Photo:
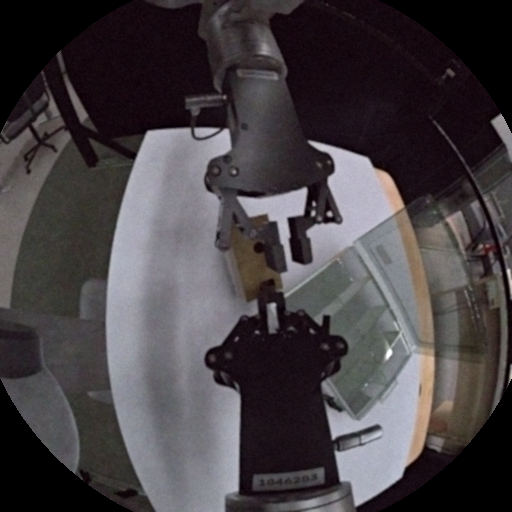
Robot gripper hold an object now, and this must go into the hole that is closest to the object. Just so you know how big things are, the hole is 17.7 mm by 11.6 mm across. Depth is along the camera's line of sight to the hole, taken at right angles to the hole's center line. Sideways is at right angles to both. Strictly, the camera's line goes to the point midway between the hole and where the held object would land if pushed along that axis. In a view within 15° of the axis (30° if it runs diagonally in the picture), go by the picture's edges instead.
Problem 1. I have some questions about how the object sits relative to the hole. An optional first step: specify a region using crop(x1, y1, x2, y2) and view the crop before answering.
crop(210, 230, 310, 330)
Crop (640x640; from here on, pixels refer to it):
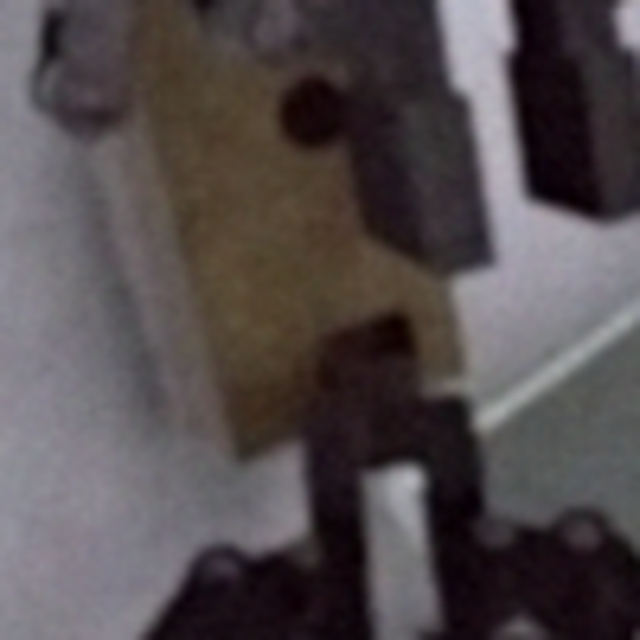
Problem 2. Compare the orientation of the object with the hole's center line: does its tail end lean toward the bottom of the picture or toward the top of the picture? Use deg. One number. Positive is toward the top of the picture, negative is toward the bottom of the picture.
-22
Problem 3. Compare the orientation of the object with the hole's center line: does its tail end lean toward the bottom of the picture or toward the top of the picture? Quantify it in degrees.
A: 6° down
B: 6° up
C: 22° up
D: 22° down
D
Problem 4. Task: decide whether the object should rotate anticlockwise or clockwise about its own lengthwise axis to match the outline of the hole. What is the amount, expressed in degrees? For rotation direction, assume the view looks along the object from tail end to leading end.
4° anticlockwise
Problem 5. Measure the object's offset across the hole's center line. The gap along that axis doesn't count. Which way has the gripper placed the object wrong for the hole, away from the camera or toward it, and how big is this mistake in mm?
Toward the camera, 1.9 mm.
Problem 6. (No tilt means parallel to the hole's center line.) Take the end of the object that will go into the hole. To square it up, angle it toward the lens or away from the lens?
Toward the lens
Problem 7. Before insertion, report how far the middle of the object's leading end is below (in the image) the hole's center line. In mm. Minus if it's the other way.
2.2
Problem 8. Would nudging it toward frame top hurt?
No
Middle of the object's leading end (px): [380, 378]
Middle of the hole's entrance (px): [367, 356]
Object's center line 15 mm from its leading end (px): [386, 425]
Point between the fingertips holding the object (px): [388, 447]
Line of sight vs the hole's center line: 30°
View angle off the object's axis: 27°
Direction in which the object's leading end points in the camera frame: [0.01, -0.29, 0.96]
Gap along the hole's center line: 9.7 mm
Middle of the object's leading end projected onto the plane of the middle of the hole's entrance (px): [352, 364]
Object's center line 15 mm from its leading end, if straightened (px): [430, 402]
